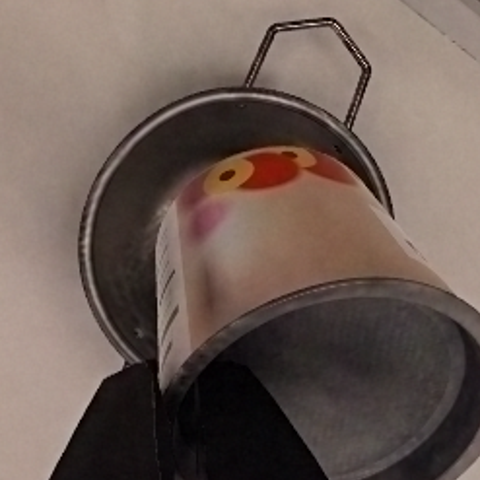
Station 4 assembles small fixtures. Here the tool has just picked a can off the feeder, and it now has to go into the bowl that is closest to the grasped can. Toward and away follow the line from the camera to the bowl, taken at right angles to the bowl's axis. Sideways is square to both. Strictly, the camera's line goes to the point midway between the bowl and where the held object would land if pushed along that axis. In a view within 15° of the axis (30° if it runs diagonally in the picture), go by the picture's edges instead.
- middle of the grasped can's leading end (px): [268, 247]
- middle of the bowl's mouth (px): [241, 247]
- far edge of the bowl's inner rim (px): [310, 372]
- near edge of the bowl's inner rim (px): [169, 117]
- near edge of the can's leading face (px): [216, 160]
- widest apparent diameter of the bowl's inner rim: 295 px
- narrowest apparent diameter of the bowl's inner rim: 283 px
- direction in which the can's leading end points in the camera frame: [-0.13, -0.37, 0.92]
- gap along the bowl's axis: 13.3 mm
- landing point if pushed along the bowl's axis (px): [261, 235]
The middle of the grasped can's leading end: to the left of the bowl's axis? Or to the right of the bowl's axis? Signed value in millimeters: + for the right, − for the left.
7.0
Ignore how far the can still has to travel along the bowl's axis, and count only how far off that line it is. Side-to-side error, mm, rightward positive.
7.0 mm
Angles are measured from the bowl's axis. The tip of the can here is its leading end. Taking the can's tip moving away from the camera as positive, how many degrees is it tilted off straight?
-19.4°
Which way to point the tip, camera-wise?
Away from the camera.
